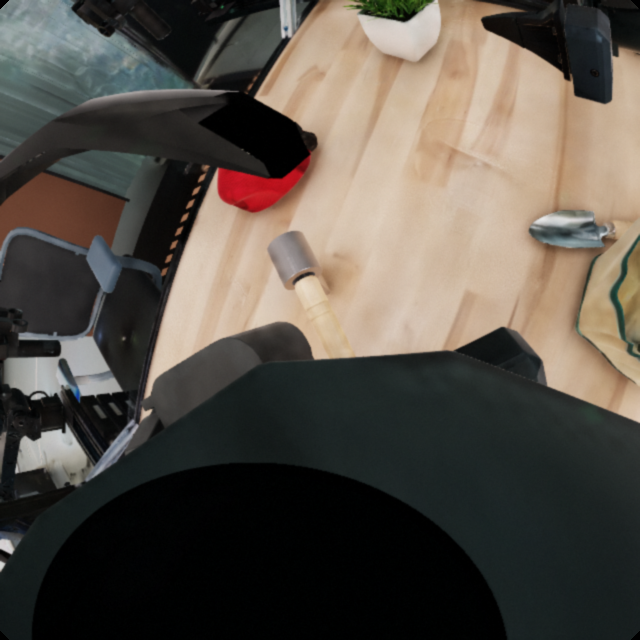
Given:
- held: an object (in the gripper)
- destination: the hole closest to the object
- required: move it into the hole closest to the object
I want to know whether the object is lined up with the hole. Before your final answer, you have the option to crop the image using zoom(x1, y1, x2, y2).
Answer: zoom(230, 220, 380, 370)
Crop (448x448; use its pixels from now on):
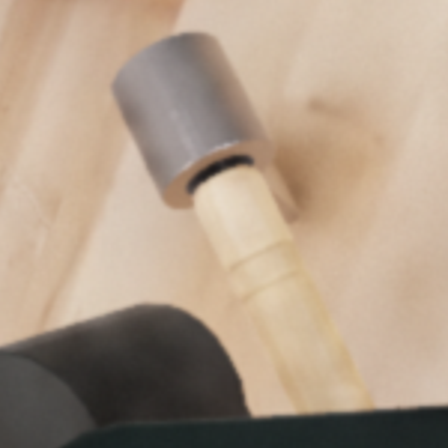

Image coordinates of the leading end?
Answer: (220, 176)

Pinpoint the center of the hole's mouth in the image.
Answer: (220, 175)

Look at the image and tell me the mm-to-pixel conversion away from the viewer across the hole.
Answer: 1.5

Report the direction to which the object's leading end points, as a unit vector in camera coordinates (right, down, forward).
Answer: [-0.45, -0.89, 0.04]

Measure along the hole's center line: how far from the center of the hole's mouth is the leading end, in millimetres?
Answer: 5.2 mm

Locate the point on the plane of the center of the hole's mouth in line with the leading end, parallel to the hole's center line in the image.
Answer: (210, 157)

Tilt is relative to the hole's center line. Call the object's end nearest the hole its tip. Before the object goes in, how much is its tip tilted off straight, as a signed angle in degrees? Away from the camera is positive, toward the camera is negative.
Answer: -11°

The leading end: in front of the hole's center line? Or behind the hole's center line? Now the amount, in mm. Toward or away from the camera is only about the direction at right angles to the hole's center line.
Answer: in front, 12.7 mm

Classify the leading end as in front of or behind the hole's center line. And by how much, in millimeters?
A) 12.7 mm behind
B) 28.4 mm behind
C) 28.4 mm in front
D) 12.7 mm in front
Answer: D

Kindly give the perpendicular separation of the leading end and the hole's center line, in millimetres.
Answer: 12.7 mm

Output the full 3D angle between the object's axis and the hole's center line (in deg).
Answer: 11°
